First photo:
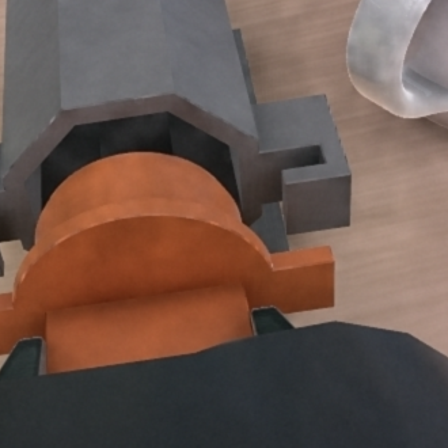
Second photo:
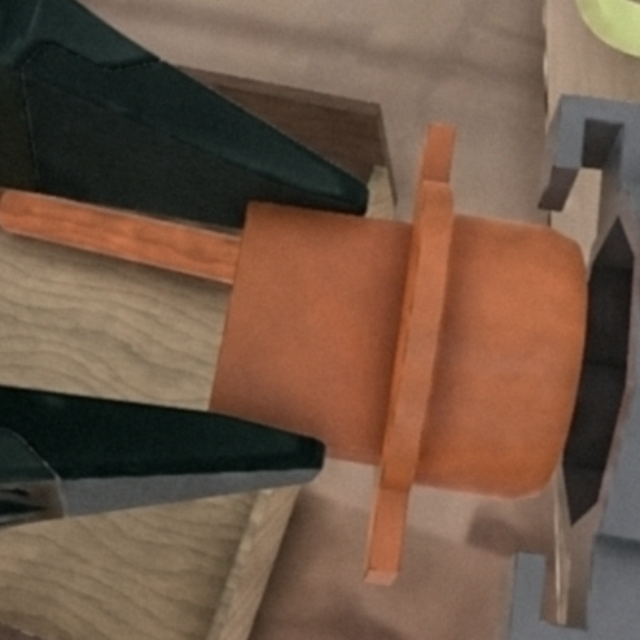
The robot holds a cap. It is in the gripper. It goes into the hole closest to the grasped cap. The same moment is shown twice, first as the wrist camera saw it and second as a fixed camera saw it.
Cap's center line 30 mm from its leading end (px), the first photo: (150, 348)
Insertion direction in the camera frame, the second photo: [0.98, 0.14, -0.13]
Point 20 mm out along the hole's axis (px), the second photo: (447, 350)
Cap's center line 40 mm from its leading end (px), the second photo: (270, 323)
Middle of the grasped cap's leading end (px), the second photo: (554, 367)
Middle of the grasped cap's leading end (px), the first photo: (137, 224)
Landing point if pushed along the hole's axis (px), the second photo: (591, 373)
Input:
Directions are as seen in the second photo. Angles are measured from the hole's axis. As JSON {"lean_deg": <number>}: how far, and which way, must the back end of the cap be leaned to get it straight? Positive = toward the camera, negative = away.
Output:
{"lean_deg": -2.3}
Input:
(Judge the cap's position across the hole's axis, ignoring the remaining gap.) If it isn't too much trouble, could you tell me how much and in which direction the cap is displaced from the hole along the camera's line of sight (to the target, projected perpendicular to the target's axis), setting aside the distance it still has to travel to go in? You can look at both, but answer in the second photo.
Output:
1.9 mm away from the camera
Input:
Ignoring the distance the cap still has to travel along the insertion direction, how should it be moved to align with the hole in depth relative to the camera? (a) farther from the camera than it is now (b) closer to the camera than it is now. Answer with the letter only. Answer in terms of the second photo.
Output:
b
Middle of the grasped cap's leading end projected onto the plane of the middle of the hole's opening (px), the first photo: (135, 205)
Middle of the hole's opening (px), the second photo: (594, 372)
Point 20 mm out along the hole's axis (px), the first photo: (144, 277)
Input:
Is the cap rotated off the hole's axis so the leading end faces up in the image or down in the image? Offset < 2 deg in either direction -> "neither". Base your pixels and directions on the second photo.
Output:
neither
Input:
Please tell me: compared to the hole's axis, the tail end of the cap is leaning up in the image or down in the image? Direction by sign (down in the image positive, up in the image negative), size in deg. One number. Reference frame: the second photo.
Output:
-0.5
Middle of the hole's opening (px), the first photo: (136, 198)
